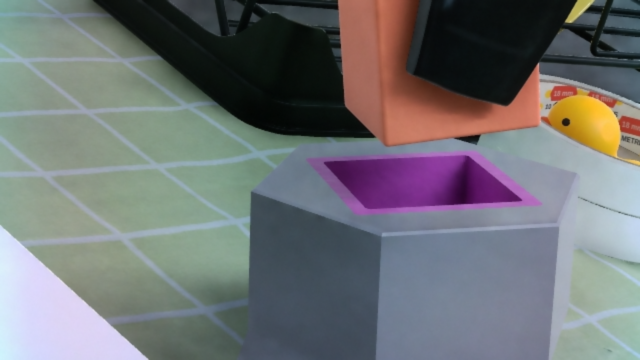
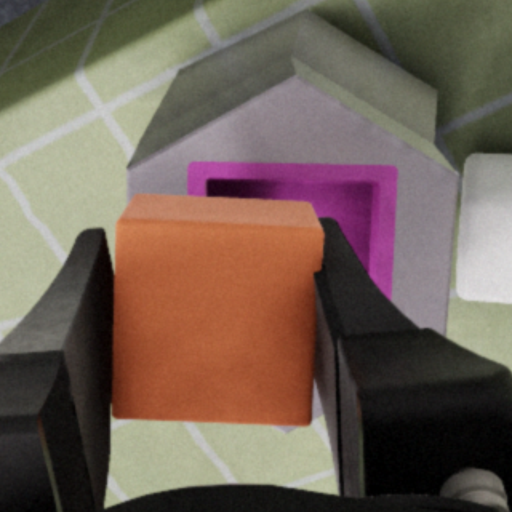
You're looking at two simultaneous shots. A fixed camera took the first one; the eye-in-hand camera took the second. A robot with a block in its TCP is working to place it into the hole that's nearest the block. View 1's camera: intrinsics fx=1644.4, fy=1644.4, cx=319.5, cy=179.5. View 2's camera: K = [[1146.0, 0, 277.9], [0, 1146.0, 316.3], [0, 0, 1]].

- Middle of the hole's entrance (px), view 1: (420, 180)
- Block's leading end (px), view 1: (439, 117)
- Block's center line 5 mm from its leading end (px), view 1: (438, 95)
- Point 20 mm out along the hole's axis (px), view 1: (424, 98)
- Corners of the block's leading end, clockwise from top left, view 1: (343, 107), (488, 88), (542, 127), (384, 149)
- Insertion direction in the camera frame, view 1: [-0.03, 0.95, 0.29]
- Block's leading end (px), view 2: (219, 284)
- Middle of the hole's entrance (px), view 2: (290, 264)
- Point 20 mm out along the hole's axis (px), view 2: (294, 293)
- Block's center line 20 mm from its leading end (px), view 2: (218, 306)
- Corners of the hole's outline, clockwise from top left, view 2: (204, 178), (381, 181), (372, 346), (203, 344)
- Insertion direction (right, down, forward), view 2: [-0.03, -0.33, 0.94]
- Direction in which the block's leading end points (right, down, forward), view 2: [-0.04, -0.23, 0.97]
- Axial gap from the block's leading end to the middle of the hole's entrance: 19 mm
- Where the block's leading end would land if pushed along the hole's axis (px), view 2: (221, 256)
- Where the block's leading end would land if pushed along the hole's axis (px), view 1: (434, 200)

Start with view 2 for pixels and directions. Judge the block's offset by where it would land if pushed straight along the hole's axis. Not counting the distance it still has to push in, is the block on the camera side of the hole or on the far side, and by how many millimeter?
On the camera side, 2 mm.

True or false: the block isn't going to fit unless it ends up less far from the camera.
False

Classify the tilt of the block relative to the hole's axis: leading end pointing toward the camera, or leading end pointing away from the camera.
Away

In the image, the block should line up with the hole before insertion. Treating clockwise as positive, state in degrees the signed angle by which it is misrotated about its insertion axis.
+2°

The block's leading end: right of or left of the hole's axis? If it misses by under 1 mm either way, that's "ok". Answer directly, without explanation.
Left

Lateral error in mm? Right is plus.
-15 mm

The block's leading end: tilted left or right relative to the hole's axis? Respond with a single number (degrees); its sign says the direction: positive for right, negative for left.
-1
